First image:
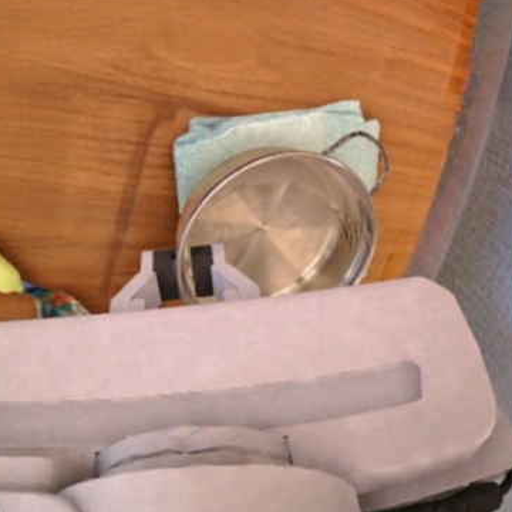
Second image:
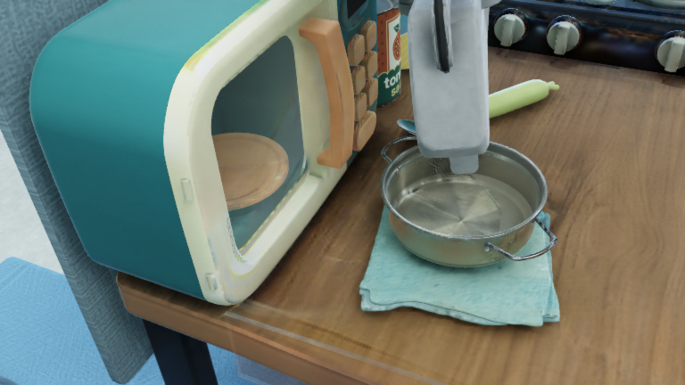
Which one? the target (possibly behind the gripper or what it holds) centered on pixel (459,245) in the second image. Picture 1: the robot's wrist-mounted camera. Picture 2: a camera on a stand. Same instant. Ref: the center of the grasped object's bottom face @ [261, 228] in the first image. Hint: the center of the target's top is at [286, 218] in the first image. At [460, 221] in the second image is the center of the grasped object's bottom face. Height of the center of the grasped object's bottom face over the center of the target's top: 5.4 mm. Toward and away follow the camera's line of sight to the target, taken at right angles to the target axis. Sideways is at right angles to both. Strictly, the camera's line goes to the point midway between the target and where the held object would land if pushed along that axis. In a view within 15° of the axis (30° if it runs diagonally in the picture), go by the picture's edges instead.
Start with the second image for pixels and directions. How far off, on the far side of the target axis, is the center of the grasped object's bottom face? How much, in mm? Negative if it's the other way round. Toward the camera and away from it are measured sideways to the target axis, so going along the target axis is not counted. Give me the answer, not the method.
+16.3
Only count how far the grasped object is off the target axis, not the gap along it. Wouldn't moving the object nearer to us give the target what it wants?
Yes
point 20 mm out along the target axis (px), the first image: [302, 234]
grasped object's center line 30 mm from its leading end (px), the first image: [284, 257]
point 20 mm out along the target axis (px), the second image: [461, 220]
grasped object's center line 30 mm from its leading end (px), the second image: [462, 183]
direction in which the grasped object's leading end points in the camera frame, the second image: [0.07, 0.78, 0.62]
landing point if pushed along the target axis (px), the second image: [459, 227]
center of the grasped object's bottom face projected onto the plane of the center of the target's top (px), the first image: [257, 224]
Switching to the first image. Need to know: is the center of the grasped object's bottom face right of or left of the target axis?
left
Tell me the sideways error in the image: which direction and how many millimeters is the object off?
Left, 13.2 mm
